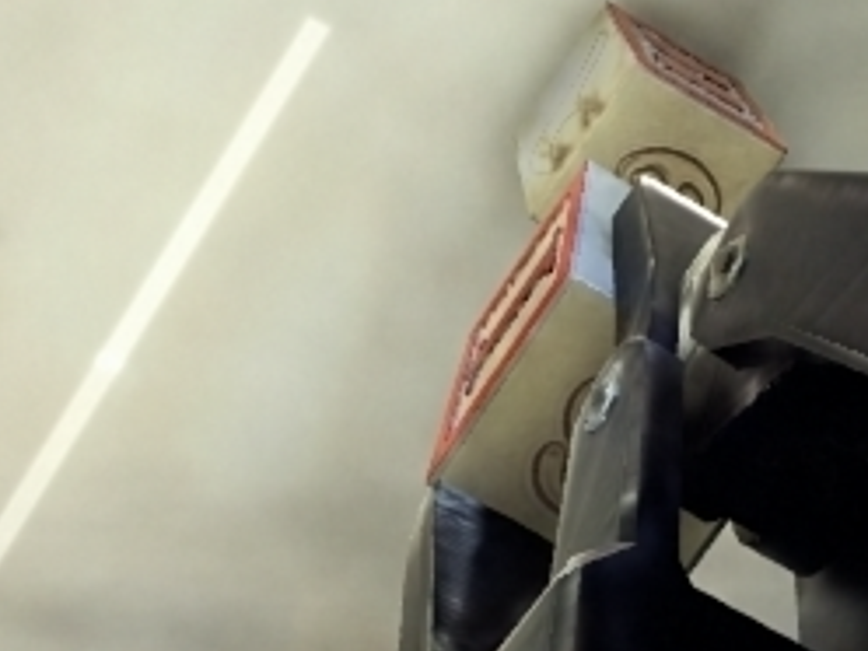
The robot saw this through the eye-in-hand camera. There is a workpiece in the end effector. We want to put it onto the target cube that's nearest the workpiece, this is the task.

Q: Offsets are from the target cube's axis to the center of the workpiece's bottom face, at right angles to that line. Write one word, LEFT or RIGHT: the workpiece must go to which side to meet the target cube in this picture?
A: RIGHT
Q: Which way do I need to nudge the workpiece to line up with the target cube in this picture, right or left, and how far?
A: Right, 11.0 mm
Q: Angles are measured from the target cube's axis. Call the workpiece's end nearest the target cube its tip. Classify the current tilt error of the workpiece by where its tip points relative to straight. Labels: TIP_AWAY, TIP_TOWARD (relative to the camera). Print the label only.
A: TIP_AWAY
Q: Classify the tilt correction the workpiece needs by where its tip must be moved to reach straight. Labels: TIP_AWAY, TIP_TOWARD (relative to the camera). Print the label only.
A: TIP_TOWARD
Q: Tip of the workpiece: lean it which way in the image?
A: Left
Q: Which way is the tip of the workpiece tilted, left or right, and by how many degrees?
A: Right, 10 degrees
